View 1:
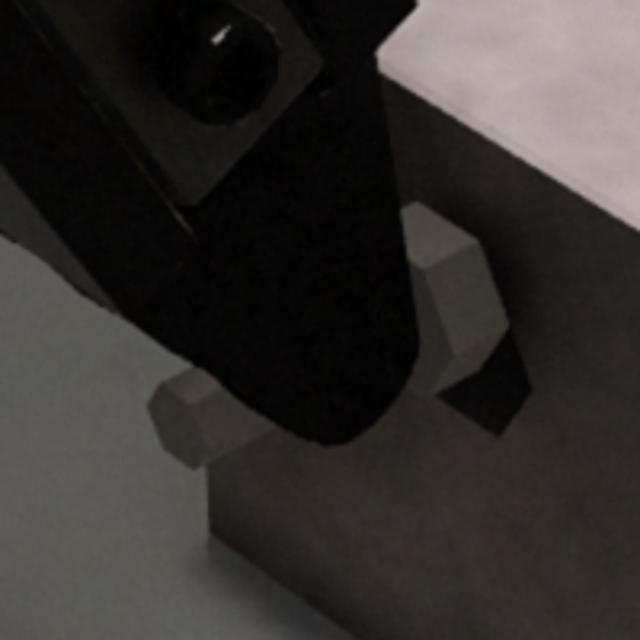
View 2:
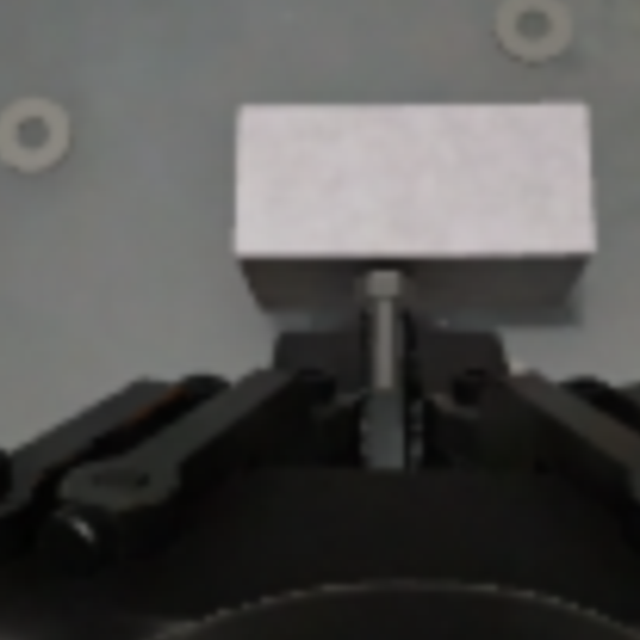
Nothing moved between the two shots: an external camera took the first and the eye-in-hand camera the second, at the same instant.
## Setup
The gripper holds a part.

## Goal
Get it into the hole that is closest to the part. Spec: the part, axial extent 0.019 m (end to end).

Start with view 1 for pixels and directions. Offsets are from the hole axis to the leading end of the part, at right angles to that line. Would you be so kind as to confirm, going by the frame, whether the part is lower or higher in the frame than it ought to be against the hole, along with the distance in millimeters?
Higher, 3 mm
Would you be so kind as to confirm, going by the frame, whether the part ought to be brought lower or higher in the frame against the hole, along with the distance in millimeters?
Lower, 3 mm
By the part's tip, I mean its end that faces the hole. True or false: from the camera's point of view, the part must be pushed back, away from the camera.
True
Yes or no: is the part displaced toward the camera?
Yes
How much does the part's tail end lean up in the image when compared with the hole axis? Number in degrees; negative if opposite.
0
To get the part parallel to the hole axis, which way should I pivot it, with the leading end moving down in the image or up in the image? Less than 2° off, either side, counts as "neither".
neither
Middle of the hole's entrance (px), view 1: (465,346)
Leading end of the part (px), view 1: (447,286)
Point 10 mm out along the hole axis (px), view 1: (328,419)
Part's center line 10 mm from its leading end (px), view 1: (308,358)
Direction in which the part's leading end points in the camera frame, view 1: [0.72, -0.43, 0.55]
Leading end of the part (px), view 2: (384,278)
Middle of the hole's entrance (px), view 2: (385,278)
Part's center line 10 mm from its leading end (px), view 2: (384,336)
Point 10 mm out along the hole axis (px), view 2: (384,334)
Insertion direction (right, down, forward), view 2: [0.02, -0.90, 0.44]
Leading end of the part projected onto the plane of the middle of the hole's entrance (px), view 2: (384,271)
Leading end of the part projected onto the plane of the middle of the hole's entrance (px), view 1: (464,277)
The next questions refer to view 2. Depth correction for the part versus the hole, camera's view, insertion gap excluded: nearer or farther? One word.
farther
